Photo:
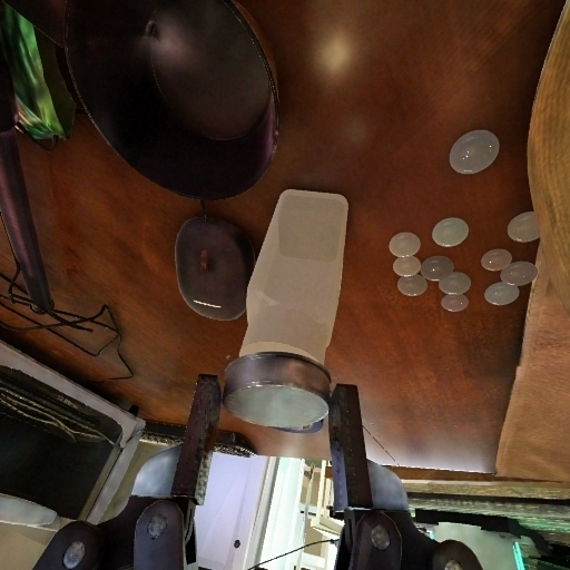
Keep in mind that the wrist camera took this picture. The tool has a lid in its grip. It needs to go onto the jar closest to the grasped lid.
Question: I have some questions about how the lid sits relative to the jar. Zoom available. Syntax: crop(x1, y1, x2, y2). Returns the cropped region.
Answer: crop(200, 280, 390, 470)
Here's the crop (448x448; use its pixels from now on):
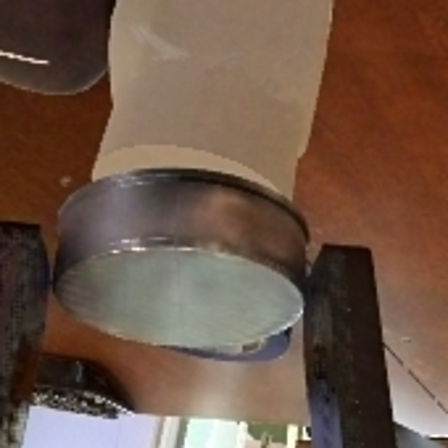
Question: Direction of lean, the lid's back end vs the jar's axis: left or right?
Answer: right
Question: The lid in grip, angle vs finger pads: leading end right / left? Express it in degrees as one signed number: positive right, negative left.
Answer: 0
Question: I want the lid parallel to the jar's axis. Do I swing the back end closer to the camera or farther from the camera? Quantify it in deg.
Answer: farther, 2°
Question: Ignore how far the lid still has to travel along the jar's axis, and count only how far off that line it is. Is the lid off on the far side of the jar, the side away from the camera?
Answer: No
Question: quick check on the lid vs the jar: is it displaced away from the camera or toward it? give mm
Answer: toward the camera, 4.7 mm
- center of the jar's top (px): [189, 201]
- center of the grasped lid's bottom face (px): [183, 233]
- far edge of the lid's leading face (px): [172, 283]
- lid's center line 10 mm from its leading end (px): [179, 290]
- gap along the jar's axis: 8.3 mm
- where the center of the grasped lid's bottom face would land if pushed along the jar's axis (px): [193, 190]
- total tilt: 9°
